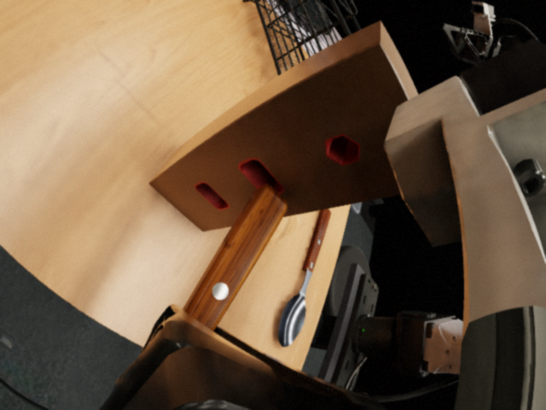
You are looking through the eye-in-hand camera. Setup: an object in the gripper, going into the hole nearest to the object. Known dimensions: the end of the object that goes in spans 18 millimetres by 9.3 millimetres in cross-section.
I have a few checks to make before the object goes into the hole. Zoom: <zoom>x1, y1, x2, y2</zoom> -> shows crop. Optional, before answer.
<zoom>170, 140, 350, 320</zoom>
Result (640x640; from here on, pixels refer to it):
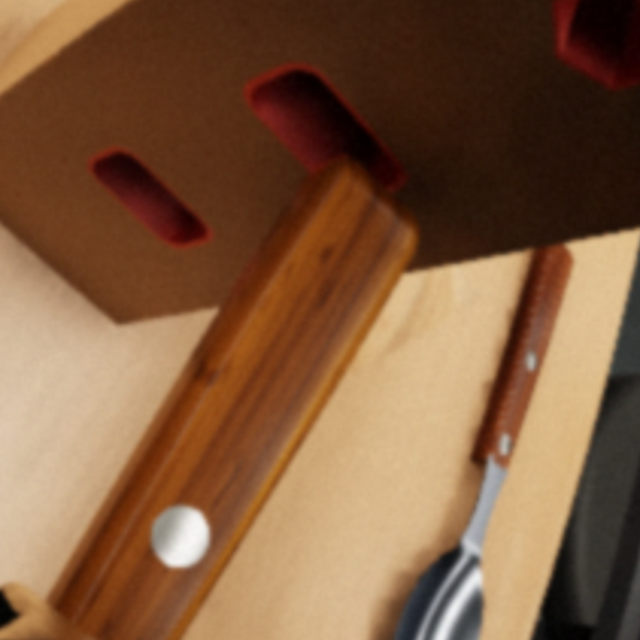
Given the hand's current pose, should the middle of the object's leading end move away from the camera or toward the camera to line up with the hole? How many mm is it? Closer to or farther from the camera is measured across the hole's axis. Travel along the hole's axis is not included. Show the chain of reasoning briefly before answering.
Leading end at (376, 188), hole at (324, 136)
Gap along the axis ≈ 2.5 mm
Pushed straight in, it lands at (382, 175)
Its miss has a component of 8.1 px away from the camera
Scale that way ≈ 4.33 px/mm
Offset = 8.1 / 4.33 = 1.9 mm
Answer: 1.9 mm toward
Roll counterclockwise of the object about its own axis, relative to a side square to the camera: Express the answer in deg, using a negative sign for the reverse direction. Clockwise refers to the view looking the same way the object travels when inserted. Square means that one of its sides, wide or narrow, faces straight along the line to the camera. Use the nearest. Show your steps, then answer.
Across its leading end, its midline runs from (337, 152) to (413, 223)
Square to the camera, that would run from (329, 159) to (423, 216)
So it's rolled about 21° clockwise
Answer: -21
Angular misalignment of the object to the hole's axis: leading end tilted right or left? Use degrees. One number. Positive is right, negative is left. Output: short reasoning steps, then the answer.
Leading end at (376, 188)
50 mm back along its center line: (190, 494)
If it were straight, that would be at (222, 503)
The difference has a component of 32.0 px left
At about 8.55 px/mm, that's 32.0 / 8.55 = 3.7 mm
Its back end leans asin(3.7 / 50) = 4° that way, so its leading end points right
Answer: +4
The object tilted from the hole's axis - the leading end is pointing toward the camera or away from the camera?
Toward
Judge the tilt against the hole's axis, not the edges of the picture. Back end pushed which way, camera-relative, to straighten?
Toward the camera.
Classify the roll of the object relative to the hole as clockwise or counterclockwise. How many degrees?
10° counterclockwise
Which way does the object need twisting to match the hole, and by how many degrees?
Clockwise, 10°
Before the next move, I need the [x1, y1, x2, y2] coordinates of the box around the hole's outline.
[240, 62, 410, 199]
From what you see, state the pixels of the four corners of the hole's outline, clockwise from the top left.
(240, 93), (307, 62), (410, 180), (339, 199)
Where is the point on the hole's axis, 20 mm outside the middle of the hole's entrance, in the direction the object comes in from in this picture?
(265, 242)
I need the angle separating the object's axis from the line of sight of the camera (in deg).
58
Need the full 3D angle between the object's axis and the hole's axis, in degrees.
6
